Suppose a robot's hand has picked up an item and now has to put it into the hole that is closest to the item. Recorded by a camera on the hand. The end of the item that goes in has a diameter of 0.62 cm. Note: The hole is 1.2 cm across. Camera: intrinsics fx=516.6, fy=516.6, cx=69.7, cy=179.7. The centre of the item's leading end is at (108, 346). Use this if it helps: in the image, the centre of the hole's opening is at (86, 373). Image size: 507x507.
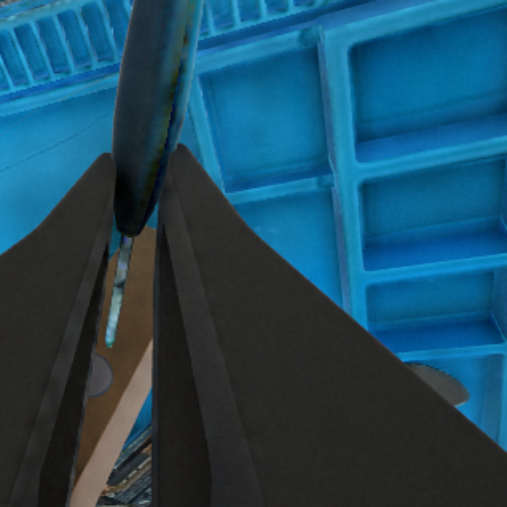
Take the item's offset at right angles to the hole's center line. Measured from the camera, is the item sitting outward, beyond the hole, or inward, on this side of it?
Inward
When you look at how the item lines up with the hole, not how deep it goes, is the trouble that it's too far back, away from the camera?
No
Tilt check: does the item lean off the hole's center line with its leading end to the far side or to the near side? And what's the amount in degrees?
near side, 1°
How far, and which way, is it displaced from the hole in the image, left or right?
3.9 mm right
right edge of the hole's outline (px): (111, 378)
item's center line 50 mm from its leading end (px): (142, 154)
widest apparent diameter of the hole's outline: 50 px
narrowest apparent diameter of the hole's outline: 42 px
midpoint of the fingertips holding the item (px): (139, 175)
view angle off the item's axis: 39°
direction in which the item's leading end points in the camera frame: [-0.07, 0.83, 0.55]
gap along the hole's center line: 15.5 mm
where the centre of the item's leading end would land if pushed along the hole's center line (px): (100, 387)
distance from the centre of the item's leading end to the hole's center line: 4.9 mm
